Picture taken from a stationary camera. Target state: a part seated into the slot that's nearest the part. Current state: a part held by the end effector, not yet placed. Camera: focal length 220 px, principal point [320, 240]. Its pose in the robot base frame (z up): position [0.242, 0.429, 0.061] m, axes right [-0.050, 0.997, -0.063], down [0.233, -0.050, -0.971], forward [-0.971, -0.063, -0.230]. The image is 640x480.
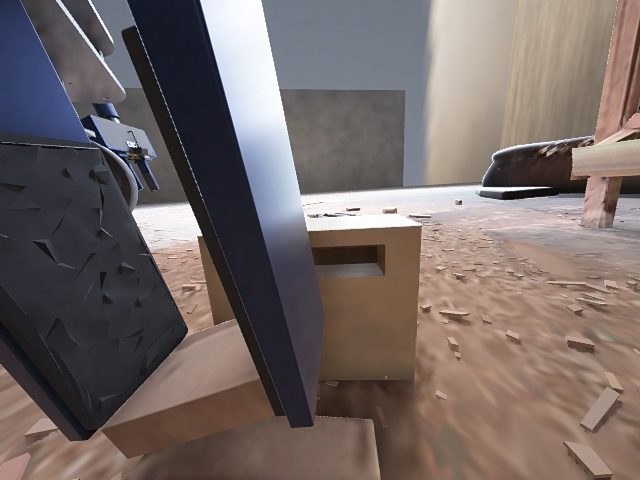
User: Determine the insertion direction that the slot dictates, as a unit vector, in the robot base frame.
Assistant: [-1.00, 0.00, 0.00]

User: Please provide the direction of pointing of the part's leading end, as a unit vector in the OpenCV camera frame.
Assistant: [0.03, -0.28, 0.96]

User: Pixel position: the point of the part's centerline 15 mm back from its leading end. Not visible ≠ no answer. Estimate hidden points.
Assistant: [219, 375]

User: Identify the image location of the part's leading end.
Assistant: [244, 328]

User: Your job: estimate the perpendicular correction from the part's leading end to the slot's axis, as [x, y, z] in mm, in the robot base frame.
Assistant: [0.0, 24.9, 8.7]

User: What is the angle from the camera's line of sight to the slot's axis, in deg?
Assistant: 19

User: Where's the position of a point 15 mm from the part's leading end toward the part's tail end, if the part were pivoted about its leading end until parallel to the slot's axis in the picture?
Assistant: [217, 373]

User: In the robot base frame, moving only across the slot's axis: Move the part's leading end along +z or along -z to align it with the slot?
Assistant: +z

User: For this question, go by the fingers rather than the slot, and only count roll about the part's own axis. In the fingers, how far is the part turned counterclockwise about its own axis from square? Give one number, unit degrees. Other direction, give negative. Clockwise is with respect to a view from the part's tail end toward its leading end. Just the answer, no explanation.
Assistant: +10

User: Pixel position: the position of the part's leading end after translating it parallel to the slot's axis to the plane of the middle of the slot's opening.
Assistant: [270, 286]

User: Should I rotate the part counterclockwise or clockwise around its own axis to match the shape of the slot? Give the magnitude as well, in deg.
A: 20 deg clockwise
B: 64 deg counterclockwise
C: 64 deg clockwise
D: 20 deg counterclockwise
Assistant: A

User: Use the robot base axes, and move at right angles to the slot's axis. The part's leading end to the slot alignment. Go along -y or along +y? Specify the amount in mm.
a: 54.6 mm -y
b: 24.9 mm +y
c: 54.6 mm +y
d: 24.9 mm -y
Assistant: b

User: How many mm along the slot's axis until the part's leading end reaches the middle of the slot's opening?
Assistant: 25.9 mm

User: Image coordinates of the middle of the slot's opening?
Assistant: [333, 262]

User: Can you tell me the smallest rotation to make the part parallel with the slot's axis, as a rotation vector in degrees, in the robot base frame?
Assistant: [0, -3, -1]

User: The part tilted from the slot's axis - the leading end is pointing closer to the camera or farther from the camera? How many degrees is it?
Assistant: 2 deg closer

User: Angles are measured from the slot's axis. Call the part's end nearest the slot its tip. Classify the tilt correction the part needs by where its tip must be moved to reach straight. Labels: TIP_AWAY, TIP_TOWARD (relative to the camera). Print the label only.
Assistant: TIP_AWAY

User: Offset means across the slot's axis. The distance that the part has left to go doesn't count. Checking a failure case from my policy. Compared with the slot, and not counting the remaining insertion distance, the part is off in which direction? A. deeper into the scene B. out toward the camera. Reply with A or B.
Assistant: A
